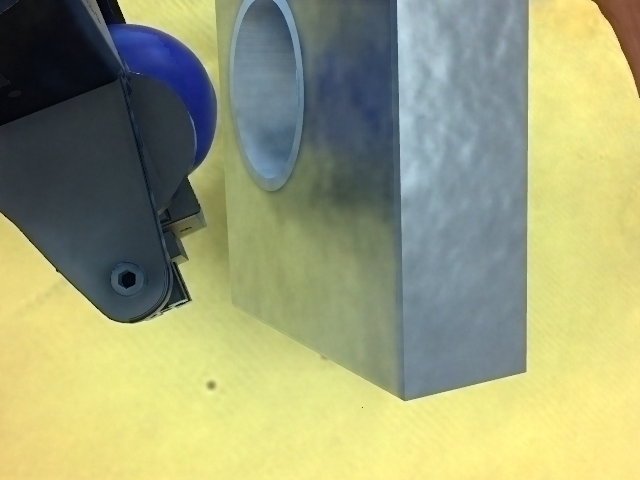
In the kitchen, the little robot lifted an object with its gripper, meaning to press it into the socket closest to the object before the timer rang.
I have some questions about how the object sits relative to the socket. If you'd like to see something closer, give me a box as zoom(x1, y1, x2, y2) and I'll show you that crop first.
zoom(80, 0, 420, 340)
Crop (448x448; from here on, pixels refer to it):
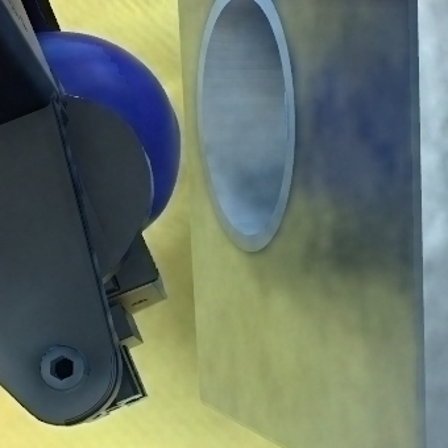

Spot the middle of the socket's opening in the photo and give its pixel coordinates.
(240, 118)

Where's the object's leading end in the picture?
(174, 112)

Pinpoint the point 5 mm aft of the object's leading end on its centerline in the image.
(147, 121)

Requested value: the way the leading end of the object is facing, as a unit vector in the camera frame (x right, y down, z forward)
[0.95, -0.30, 0.01]

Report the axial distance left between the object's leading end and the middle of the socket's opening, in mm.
9 mm

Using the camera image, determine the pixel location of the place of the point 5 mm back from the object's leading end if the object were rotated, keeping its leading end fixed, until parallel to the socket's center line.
(147, 112)

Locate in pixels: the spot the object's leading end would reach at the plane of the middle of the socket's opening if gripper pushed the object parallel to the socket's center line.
(223, 112)

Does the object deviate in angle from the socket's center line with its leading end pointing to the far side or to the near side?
Near side

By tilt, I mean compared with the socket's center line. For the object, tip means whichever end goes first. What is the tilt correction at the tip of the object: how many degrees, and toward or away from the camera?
23° away from the camera

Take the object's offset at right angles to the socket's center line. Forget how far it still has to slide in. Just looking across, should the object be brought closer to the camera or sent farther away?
closer

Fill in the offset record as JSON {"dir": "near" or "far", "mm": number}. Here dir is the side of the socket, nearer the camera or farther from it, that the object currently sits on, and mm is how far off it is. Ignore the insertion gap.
{"dir": "far", "mm": 8}

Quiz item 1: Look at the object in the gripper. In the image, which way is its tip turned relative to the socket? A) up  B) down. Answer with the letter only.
A

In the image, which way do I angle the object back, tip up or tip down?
Tip down
